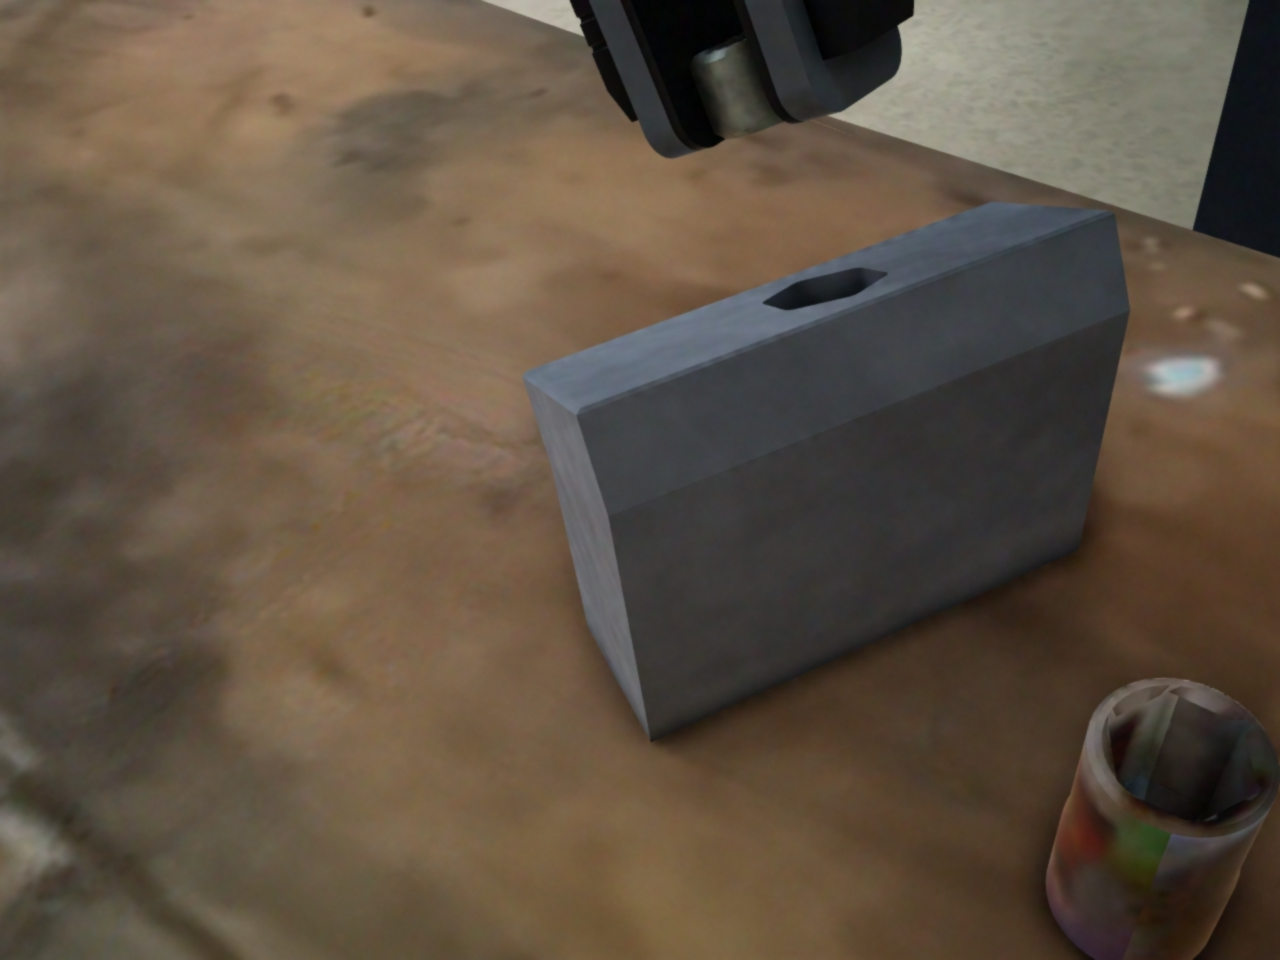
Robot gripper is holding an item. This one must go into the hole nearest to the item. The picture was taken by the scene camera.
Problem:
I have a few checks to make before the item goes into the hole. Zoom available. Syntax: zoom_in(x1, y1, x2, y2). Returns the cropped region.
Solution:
zoom_in(630, 40, 990, 400)
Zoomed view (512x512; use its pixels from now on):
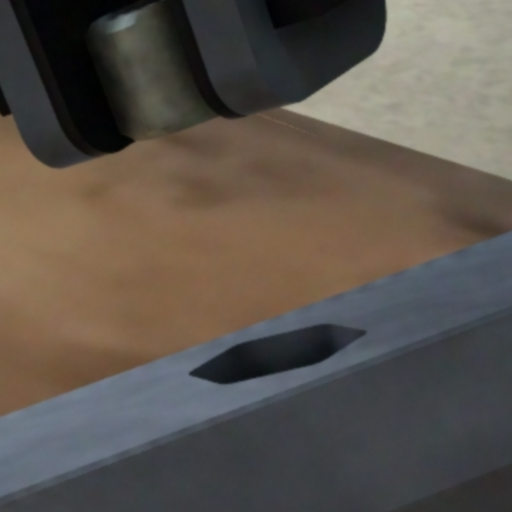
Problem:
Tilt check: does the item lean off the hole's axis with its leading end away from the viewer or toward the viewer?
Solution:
away
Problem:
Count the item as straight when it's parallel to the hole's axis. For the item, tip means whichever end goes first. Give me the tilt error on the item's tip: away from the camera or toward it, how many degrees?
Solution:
Away from the camera, 1.7°
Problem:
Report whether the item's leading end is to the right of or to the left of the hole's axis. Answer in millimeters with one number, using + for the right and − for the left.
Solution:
-0.9
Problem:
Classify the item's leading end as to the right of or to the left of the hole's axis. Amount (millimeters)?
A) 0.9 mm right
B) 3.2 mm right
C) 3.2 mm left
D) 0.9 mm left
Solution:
D
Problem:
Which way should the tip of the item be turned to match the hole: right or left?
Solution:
Left
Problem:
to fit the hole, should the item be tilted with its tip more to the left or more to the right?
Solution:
left
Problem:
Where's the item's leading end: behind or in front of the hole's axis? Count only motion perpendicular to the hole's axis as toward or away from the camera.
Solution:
in front
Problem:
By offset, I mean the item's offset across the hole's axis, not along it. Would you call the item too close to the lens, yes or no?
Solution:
Yes
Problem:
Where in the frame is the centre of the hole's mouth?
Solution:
(276, 353)
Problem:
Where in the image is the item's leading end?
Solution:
(207, 109)
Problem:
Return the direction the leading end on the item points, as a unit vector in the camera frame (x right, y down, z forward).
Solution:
[0.38, 0.86, 0.34]
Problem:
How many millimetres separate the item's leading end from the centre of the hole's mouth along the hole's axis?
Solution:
24.3 mm
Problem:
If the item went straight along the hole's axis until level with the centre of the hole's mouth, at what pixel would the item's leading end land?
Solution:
(267, 358)
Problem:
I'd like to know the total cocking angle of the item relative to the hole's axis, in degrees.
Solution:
6.5°
